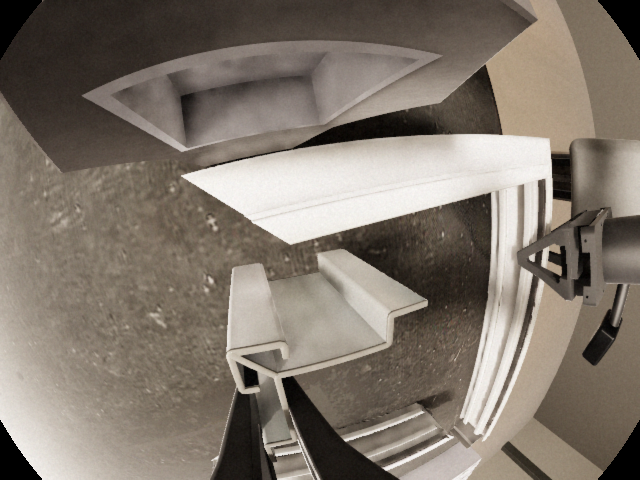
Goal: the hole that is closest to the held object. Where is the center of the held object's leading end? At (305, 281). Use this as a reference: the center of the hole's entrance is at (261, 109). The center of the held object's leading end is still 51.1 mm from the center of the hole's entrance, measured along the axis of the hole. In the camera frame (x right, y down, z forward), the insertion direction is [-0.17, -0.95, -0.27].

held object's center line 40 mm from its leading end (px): (317, 375)
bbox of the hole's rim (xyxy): [109, 59, 419, 148]
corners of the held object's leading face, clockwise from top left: (231, 267), (342, 248), (428, 300), (224, 351)
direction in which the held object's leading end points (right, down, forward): [-0.09, -0.97, -0.23]
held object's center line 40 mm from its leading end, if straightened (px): (326, 371)
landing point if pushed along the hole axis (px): (272, 114)

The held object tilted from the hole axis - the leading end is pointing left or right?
right

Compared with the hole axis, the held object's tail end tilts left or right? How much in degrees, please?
left, 5.1 degrees

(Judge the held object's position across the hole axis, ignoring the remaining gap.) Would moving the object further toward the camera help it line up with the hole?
Yes

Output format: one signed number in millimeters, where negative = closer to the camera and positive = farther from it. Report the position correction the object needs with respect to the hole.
-6.9

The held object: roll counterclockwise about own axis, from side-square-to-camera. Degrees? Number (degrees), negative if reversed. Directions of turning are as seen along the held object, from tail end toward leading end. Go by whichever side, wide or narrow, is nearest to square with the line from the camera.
-11.5

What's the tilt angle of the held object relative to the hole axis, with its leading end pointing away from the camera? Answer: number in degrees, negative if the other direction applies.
1.4
